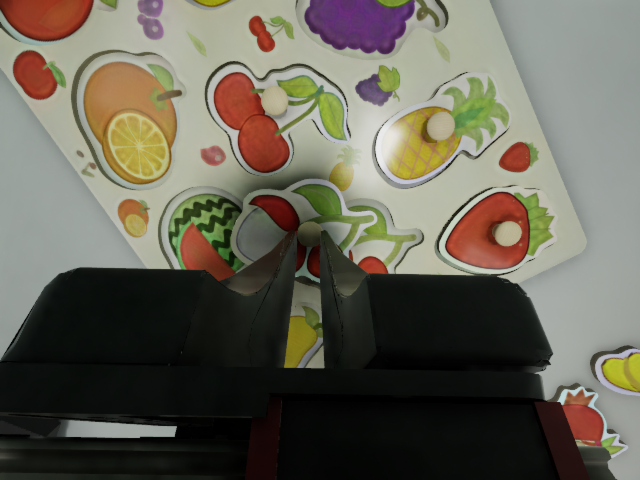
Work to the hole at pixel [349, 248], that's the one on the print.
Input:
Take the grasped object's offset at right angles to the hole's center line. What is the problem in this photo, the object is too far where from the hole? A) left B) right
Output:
A
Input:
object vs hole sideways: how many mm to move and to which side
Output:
25.5 mm, right
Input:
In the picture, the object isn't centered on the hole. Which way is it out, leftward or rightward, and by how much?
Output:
Leftward, 25.5 mm
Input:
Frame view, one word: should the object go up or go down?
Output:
down
